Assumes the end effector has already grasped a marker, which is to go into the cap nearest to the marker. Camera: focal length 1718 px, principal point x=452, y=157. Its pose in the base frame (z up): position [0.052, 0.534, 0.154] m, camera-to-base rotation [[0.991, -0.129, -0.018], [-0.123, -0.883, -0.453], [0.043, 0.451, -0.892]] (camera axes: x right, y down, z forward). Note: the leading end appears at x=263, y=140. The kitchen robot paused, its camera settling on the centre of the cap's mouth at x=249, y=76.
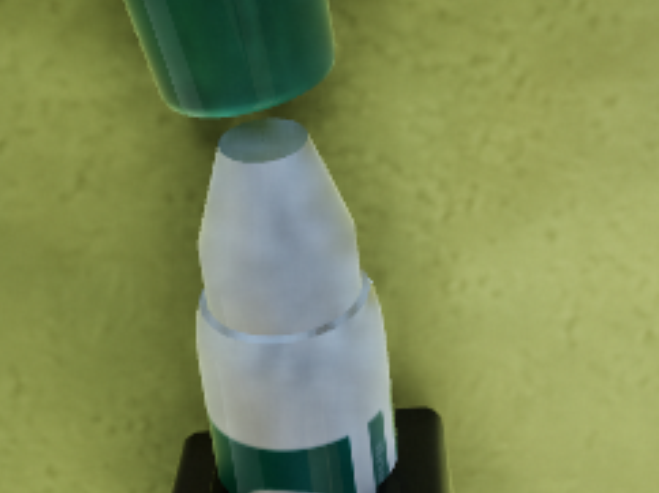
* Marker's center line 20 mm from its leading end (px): x=289, y=324
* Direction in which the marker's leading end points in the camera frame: [-0.07, -0.86, -0.50]
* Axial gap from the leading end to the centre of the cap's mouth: 5 mm
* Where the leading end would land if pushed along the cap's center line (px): x=250, y=92
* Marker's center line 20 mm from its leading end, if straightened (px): x=313, y=326
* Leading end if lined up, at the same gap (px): x=262, y=123

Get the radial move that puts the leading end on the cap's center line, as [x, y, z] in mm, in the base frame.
[-0.3, 0.0, -3.5]

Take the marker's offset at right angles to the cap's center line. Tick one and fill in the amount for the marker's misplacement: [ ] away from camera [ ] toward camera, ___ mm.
Toward camera, 3 mm

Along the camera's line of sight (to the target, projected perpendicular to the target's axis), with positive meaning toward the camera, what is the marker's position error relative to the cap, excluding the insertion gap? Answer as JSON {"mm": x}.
{"mm": 3}

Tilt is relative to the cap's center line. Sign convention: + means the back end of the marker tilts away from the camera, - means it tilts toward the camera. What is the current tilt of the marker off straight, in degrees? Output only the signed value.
+3.9

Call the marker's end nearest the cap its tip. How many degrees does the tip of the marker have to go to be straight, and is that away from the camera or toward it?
3.9°, away from the camera

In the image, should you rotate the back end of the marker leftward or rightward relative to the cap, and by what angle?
Rightward, 6.2°

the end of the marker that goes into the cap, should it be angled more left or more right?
left

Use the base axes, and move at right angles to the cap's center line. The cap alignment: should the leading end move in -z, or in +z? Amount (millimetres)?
3 mm -z
